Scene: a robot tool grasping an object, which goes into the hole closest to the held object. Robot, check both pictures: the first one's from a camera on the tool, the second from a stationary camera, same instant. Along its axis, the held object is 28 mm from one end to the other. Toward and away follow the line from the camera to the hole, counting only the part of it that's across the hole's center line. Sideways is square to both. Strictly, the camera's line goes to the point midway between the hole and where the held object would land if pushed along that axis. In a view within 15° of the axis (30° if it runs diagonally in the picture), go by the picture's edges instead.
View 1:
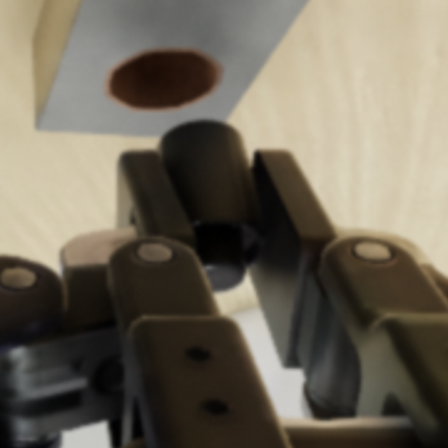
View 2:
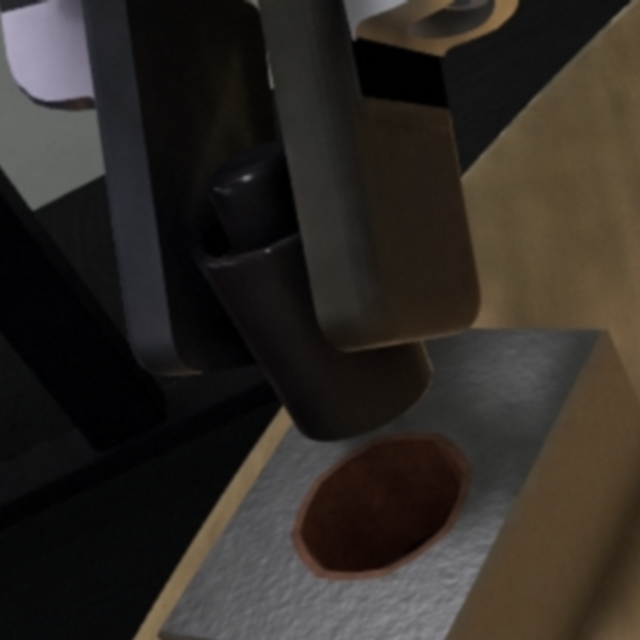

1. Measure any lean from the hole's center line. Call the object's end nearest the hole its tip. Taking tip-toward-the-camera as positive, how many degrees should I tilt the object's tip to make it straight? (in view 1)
11 degrees

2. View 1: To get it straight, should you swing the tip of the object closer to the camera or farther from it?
closer

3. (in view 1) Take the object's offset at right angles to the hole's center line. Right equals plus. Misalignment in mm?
5.3 mm

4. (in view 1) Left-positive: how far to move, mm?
5.3 mm

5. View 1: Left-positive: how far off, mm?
-5.3 mm
